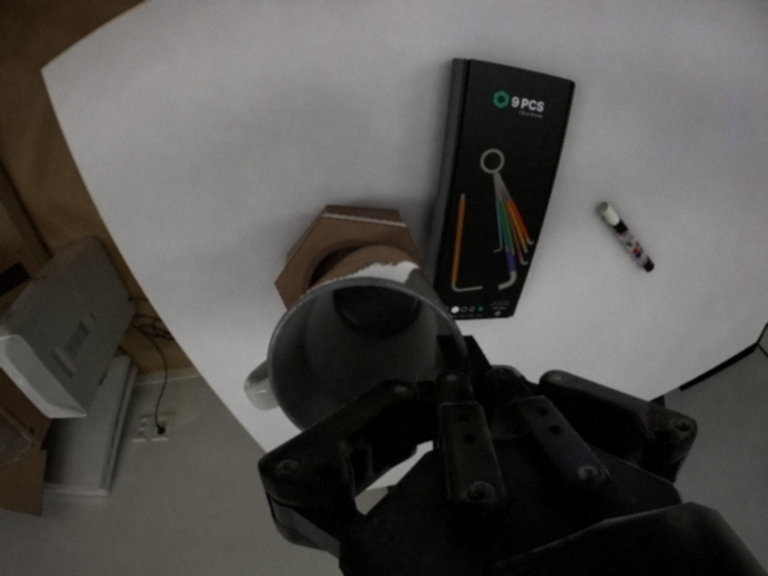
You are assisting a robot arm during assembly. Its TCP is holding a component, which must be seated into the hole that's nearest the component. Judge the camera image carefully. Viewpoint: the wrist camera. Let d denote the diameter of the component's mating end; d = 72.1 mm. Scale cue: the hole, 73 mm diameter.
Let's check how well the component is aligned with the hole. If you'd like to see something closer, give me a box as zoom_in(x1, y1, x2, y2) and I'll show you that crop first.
zoom_in(250, 140, 520, 410)
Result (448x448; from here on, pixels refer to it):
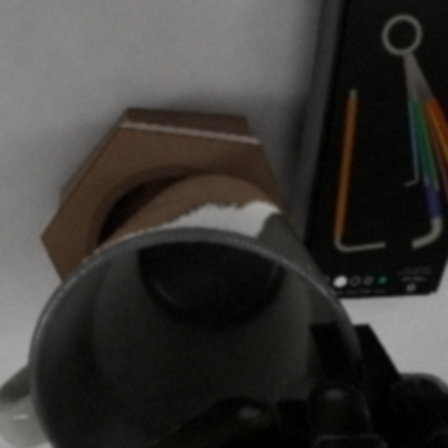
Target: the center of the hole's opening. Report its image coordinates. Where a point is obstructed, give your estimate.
(174, 254)
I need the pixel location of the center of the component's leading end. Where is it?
(213, 253)
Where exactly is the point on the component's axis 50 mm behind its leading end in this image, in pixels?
(207, 291)
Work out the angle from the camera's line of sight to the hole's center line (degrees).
16°
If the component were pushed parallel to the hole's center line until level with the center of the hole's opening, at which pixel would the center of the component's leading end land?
(212, 244)
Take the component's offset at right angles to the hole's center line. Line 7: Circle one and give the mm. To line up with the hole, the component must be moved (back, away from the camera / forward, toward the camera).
Back, away from the camera, 5.1 mm
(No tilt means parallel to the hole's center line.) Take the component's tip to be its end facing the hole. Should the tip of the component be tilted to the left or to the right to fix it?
The tip should be tilted to the left.
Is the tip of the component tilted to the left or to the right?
The tip is tilted to the right.
